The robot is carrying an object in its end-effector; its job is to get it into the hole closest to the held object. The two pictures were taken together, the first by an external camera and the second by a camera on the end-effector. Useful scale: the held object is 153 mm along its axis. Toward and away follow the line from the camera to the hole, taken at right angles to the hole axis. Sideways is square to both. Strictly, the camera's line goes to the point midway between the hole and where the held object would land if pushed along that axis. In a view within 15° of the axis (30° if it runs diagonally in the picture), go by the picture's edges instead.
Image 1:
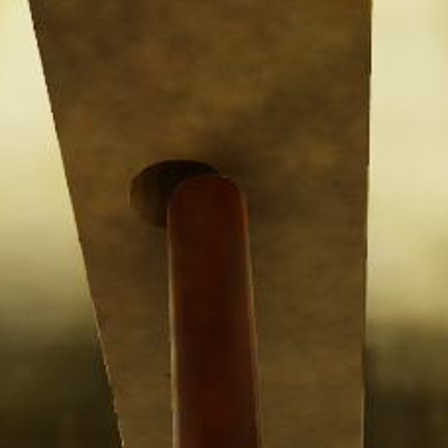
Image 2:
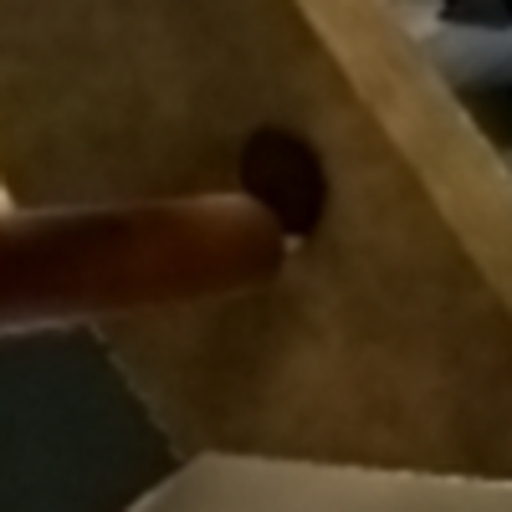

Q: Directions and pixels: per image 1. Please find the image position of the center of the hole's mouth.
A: (180, 195)
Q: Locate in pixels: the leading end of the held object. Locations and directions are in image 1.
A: (206, 192)
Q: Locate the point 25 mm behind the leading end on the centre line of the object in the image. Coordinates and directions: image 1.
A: (216, 396)
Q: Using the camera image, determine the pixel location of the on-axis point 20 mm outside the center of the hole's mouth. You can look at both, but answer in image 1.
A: (176, 339)
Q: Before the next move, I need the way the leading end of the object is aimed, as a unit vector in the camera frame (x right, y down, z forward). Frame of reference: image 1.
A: [-0.16, -0.76, 0.62]
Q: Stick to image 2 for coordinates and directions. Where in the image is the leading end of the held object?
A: (248, 245)
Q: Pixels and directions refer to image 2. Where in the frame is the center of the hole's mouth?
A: (263, 187)
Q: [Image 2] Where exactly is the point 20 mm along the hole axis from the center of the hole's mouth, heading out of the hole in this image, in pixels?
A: (186, 214)
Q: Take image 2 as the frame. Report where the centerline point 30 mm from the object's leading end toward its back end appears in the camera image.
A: (90, 267)
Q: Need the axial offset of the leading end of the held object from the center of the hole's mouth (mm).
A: 3.0 mm
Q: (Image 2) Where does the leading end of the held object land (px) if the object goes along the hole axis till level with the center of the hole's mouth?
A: (259, 241)
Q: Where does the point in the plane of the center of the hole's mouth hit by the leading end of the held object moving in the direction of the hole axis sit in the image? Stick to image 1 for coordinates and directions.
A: (206, 172)
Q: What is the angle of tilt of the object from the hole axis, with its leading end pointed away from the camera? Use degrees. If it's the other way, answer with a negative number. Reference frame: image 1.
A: -7
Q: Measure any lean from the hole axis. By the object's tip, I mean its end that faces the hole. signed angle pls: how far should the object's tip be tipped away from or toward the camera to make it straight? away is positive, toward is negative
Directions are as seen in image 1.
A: +7°
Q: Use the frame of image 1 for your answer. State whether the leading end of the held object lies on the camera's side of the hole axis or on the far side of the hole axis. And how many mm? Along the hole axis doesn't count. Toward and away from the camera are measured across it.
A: Camera's side, 4.1 mm
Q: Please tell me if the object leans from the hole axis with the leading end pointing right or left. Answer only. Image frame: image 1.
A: Left
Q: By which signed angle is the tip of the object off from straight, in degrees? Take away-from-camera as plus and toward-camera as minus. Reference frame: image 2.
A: -4°
